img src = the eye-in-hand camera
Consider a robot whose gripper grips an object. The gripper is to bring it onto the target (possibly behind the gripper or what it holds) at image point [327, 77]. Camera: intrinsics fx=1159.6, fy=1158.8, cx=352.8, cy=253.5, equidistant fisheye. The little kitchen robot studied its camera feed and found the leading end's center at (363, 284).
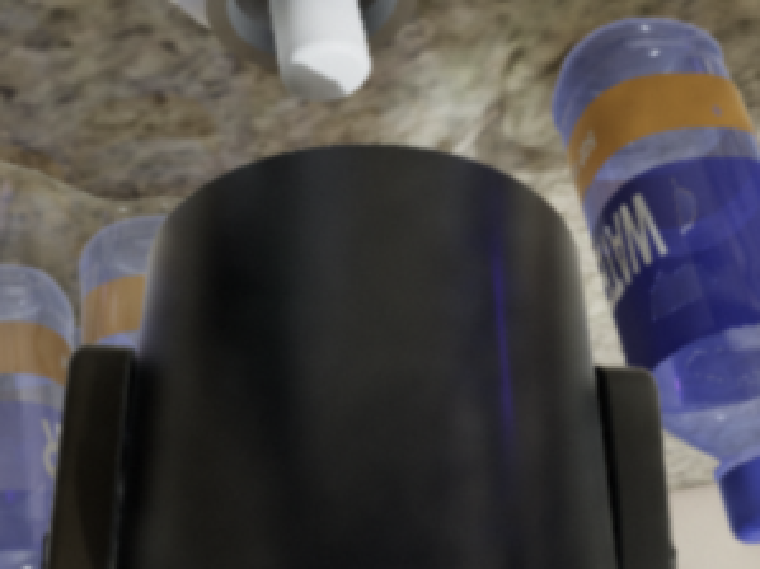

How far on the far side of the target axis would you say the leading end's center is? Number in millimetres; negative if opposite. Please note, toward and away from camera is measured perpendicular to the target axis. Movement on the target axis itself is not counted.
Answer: 2.5
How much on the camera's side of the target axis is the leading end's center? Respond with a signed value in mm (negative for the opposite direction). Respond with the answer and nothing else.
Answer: -2.5
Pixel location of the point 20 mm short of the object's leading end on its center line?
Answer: (365, 435)
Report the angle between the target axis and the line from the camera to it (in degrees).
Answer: 50
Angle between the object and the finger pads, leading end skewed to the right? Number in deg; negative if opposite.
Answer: 0
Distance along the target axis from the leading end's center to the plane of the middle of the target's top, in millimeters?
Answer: 30.2 mm
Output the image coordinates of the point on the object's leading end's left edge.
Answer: (154, 296)
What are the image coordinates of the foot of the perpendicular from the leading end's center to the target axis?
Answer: (362, 273)
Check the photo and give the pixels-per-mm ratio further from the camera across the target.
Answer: 4.8
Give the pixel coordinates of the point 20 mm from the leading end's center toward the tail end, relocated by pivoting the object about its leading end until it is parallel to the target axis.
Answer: (391, 438)
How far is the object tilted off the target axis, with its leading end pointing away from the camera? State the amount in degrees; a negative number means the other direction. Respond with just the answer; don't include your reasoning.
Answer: 5
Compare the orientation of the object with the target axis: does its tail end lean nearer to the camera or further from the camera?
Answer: Nearer
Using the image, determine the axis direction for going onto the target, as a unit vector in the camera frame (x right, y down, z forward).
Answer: [-0.15, -0.85, 0.51]
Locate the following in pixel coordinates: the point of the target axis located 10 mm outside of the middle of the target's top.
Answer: (337, 136)
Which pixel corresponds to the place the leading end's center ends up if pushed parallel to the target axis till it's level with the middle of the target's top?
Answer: (328, 88)
